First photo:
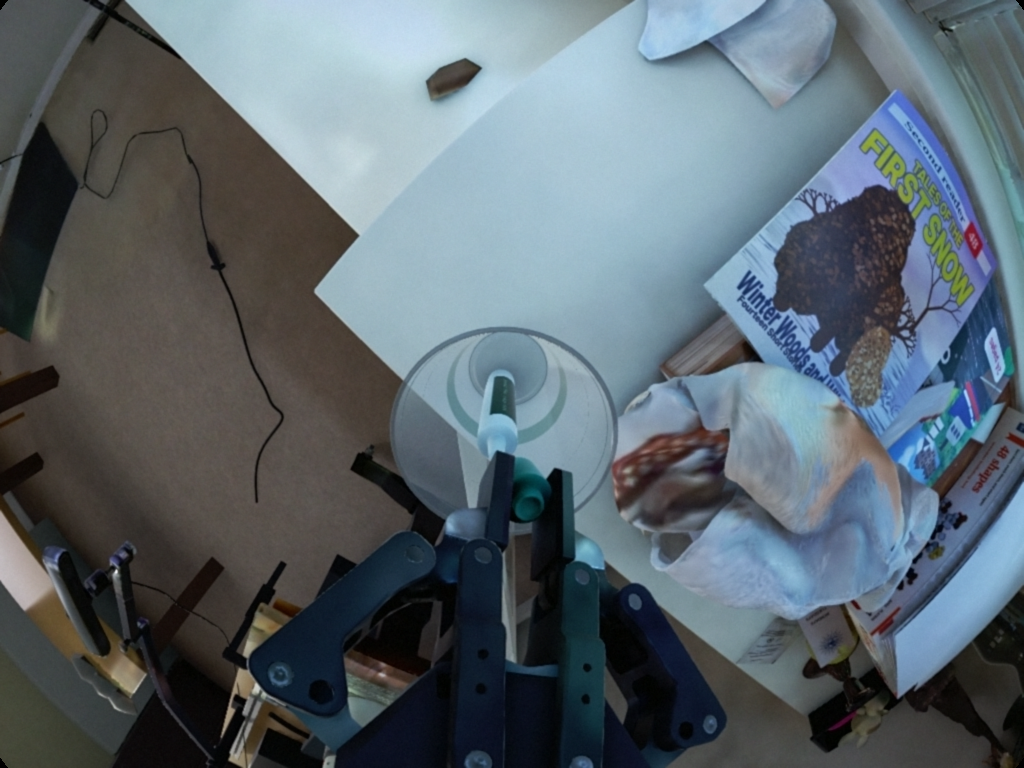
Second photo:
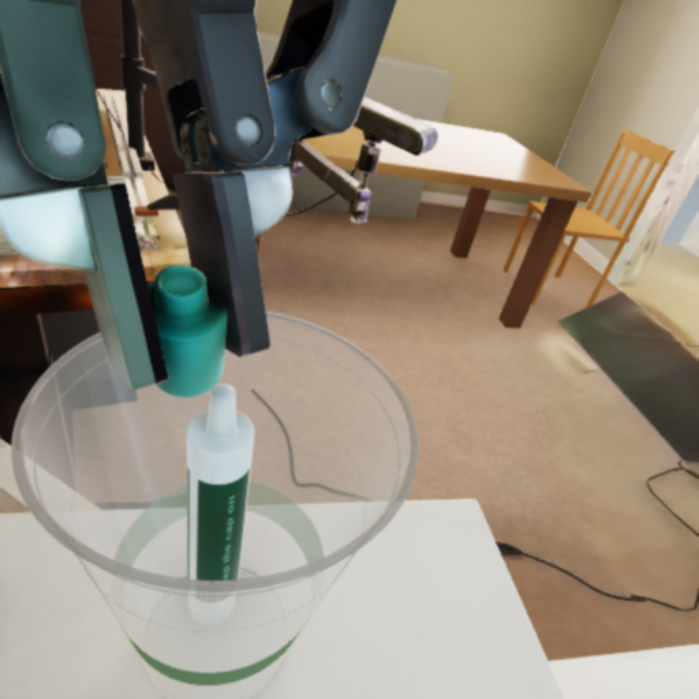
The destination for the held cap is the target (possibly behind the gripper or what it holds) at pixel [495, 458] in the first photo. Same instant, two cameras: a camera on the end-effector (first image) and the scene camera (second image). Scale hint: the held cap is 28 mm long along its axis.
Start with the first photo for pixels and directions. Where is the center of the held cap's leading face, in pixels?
(515, 478)
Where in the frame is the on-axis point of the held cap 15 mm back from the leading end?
(522, 493)
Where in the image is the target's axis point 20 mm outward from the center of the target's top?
(493, 483)
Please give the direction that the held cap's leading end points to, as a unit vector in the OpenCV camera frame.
[-0.17, -0.16, 0.97]
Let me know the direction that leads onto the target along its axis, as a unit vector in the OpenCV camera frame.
[0.01, -0.30, 0.95]
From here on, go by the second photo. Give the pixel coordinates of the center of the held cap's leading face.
(186, 367)
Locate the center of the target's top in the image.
(223, 387)
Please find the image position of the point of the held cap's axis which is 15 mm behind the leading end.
(183, 324)
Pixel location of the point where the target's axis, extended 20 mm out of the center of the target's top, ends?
(227, 321)
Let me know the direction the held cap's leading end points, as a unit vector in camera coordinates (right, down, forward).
[-0.19, 0.65, 0.73]
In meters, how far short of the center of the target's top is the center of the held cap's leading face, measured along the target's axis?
0.008 m
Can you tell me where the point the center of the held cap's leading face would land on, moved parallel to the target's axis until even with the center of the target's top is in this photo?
(186, 392)
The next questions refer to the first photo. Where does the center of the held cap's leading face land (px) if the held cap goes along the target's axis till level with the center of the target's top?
(515, 468)
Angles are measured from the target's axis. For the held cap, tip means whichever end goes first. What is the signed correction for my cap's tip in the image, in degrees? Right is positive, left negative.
9.9°
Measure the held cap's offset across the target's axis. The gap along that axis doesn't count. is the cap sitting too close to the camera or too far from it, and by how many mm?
too far from the camera, 4 mm
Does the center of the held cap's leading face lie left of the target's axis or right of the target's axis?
right
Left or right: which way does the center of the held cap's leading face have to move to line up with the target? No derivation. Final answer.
left
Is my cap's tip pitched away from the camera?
Yes.
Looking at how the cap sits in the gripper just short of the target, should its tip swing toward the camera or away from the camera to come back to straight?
Its tip should swing 8.2° toward the camera.
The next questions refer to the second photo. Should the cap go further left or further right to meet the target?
right
